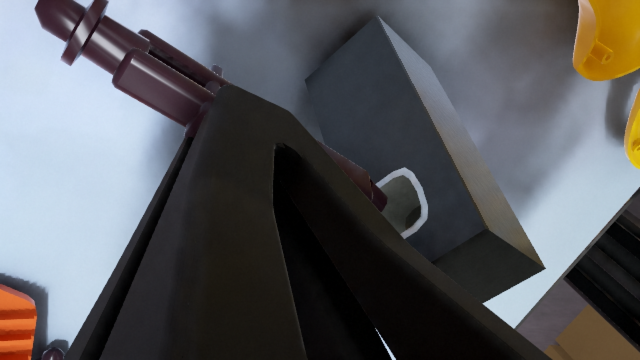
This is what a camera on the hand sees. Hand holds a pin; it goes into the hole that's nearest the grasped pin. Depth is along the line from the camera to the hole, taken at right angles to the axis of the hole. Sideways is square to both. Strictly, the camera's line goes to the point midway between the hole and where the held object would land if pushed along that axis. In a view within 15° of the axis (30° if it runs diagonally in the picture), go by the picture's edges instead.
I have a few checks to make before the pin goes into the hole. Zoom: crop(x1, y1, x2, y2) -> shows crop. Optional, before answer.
crop(320, 140, 460, 280)
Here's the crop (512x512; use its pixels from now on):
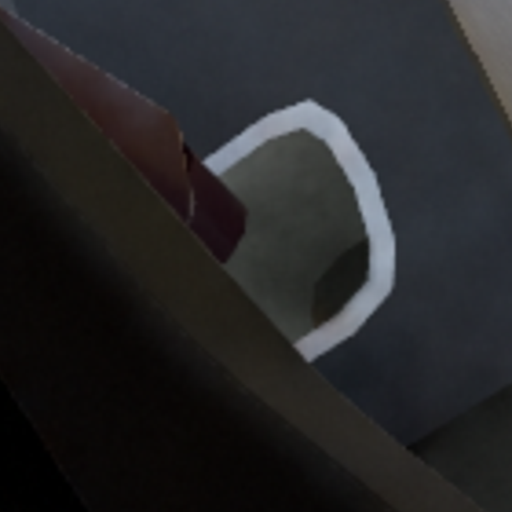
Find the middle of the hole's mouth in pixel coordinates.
(272, 243)
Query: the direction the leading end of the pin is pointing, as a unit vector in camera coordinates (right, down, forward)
[0.77, 0.46, 0.44]
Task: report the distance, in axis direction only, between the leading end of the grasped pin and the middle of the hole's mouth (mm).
7 mm
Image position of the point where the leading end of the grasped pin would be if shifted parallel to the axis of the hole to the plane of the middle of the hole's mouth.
(287, 284)
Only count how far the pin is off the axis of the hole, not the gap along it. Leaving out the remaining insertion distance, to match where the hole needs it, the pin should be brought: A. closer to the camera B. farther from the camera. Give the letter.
B
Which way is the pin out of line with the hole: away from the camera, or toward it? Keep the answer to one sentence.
It is out of line toward the camera.
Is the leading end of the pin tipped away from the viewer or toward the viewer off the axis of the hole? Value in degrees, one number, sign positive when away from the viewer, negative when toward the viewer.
-15
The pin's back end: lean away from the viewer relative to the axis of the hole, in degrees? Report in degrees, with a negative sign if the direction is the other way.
15
